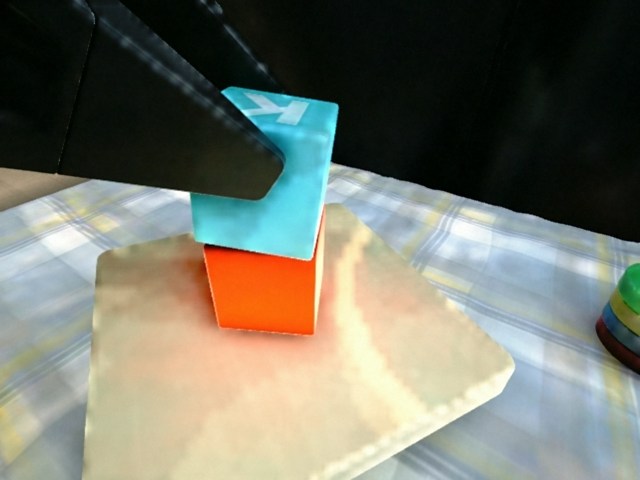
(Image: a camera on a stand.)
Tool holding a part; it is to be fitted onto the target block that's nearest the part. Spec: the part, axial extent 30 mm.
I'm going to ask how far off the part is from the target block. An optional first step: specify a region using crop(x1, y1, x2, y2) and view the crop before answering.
crop(140, 70, 400, 330)
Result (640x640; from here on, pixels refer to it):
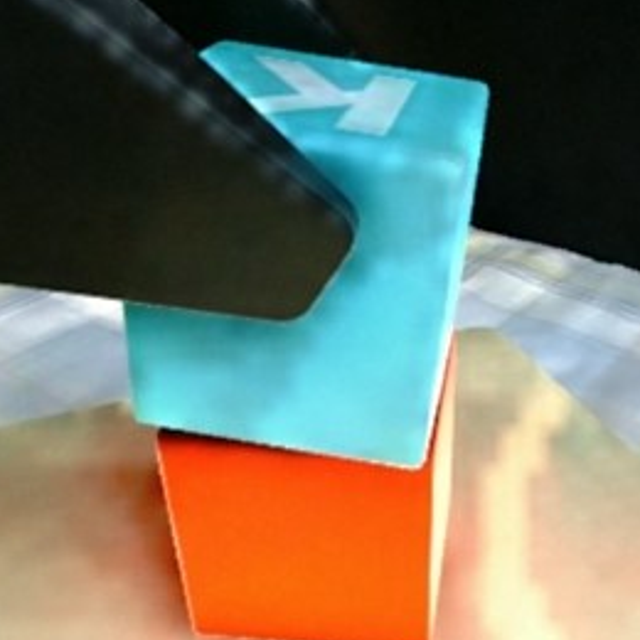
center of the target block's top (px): [320, 371]
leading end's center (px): [310, 373]
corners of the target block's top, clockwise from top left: [232, 306], [456, 320], [435, 457], [148, 436]
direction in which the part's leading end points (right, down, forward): [-0.13, 0.81, 0.57]
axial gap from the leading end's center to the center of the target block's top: 1.5 mm
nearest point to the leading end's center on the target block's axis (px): [319, 360]
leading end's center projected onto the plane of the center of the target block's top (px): [311, 384]
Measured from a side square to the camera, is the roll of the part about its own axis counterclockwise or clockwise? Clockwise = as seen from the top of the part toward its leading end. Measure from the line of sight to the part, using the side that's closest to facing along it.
clockwise
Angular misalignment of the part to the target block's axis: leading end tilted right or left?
left
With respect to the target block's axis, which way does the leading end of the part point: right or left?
left
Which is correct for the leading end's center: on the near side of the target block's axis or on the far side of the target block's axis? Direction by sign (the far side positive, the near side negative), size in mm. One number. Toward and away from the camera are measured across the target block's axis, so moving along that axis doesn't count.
-2.6
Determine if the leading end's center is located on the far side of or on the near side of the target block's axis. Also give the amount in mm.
near side, 2.6 mm
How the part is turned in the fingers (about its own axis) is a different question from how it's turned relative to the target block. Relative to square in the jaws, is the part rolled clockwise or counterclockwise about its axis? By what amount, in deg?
clockwise, 2 deg
